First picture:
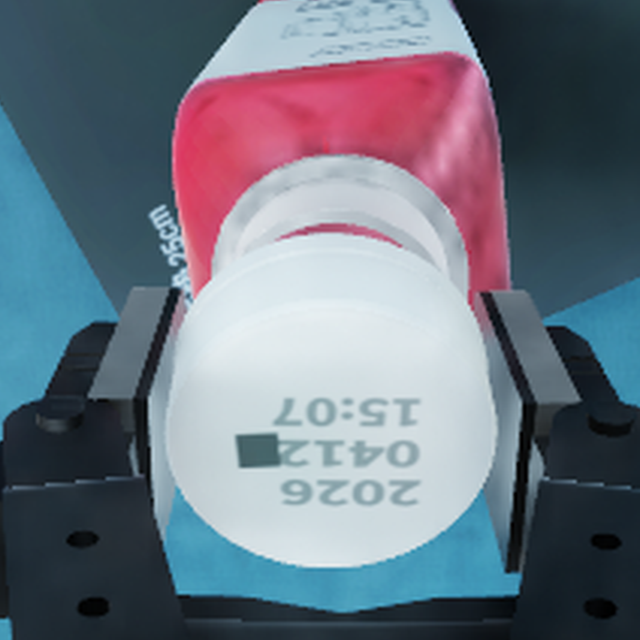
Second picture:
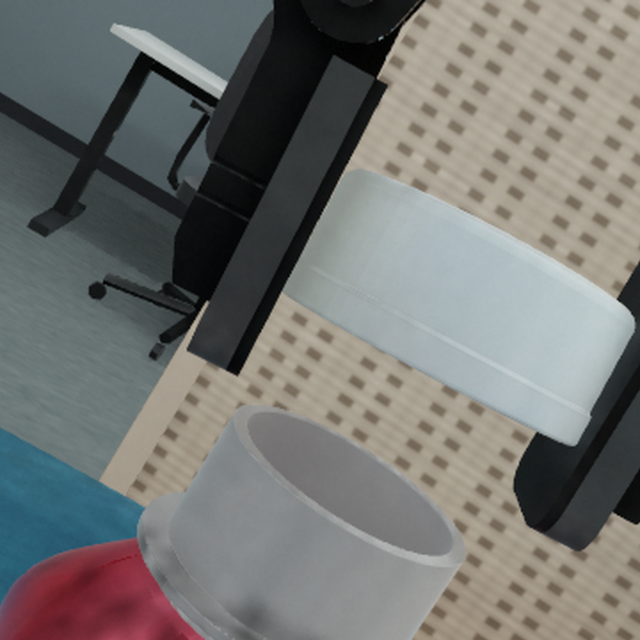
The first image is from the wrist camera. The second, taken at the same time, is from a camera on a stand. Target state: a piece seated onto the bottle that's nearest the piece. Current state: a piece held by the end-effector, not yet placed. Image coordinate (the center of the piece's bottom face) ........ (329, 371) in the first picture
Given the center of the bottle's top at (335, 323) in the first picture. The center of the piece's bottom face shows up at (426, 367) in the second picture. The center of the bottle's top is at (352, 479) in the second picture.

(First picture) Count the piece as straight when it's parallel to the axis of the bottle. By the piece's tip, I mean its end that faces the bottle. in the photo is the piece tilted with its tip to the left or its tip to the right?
left
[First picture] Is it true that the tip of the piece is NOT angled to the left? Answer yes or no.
no
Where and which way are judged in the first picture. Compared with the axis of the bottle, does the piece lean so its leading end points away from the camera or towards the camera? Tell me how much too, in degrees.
8 degrees towards
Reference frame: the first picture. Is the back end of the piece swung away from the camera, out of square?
Yes
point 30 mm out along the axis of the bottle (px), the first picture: (324, 420)
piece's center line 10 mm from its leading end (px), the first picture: (330, 416)
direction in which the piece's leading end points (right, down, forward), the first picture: [-0.01, -0.48, 0.88]
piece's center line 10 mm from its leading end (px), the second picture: (465, 294)
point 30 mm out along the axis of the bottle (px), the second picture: (484, 276)
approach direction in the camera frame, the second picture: [-0.53, 0.83, 0.17]
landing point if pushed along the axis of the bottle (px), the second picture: (353, 480)
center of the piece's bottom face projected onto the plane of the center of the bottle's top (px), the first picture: (335, 320)
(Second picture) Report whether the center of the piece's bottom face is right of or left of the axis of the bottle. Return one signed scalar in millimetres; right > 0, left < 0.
+0.1
